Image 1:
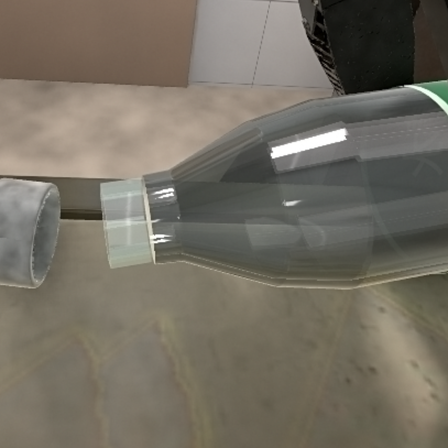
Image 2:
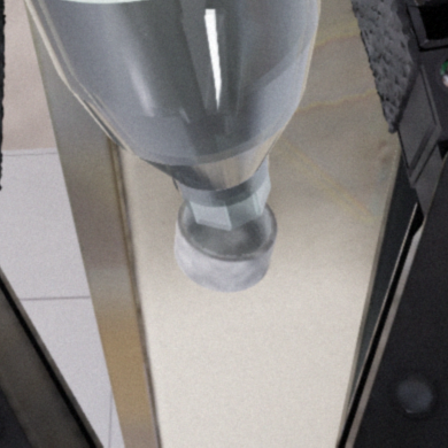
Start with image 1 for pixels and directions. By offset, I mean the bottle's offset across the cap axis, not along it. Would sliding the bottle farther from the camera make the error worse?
No
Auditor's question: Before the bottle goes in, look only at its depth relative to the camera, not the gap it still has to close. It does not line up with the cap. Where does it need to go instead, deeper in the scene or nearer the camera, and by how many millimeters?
Deeper in the scene, 1.7 mm
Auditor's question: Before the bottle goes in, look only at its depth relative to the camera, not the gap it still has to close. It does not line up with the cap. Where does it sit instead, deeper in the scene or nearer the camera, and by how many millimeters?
Nearer the camera, 1.7 mm
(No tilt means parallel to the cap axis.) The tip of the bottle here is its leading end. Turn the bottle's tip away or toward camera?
away
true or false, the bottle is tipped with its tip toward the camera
true
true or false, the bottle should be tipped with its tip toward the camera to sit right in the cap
false
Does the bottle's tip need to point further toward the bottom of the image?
No
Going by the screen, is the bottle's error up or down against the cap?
The error is up on the screen.
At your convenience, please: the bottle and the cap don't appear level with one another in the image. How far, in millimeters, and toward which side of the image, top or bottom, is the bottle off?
Toward the top, 4.3 mm
